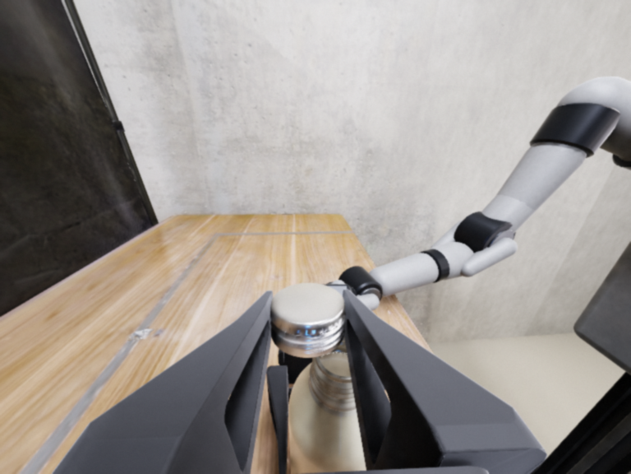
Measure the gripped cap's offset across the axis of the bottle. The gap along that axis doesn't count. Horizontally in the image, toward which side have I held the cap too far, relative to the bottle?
The left.

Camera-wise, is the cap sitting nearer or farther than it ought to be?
nearer

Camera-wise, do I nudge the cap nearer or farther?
farther

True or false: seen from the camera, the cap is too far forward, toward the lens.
True

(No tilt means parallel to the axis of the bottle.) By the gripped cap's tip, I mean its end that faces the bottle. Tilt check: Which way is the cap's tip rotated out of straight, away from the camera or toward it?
The tip is rotated 8° toward the camera.
